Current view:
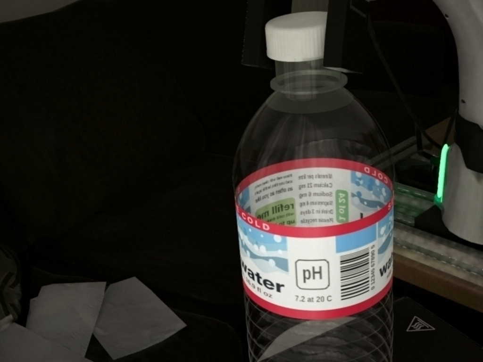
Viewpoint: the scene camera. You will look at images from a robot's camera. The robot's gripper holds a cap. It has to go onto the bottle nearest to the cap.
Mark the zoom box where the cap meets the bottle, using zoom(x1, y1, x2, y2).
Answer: zoom(250, 0, 400, 150)
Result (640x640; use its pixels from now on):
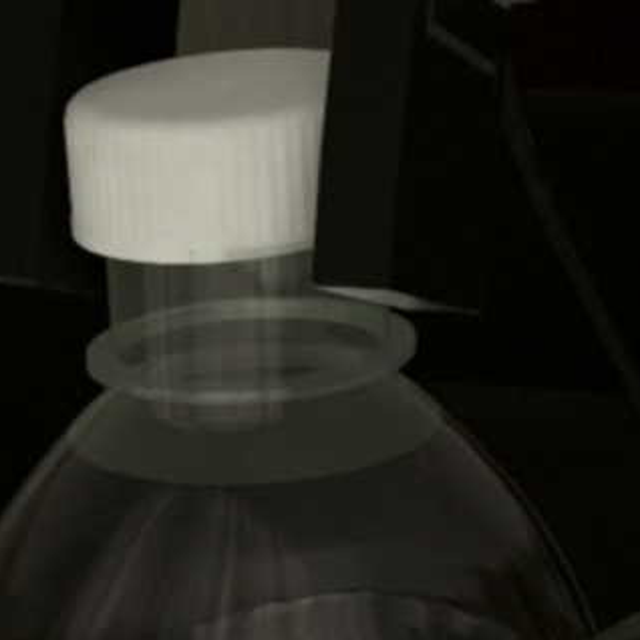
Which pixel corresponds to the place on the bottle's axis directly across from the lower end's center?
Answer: x=244, y=220
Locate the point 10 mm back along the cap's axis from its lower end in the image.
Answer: x=223, y=98
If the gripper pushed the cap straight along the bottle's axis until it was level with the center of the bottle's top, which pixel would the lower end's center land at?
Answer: x=238, y=331
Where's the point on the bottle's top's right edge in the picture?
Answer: x=416, y=327
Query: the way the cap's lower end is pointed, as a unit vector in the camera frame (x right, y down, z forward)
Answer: [0.12, 0.89, 0.44]
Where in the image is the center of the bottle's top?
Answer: x=250, y=338
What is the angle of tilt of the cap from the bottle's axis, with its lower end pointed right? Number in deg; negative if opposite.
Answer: 1
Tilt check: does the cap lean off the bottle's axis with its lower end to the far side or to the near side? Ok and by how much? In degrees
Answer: 2° to the far side
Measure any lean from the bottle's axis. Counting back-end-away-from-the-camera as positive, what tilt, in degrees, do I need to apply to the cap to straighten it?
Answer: 2 degrees
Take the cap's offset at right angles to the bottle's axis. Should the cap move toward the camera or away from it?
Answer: toward
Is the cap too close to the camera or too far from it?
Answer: Too far
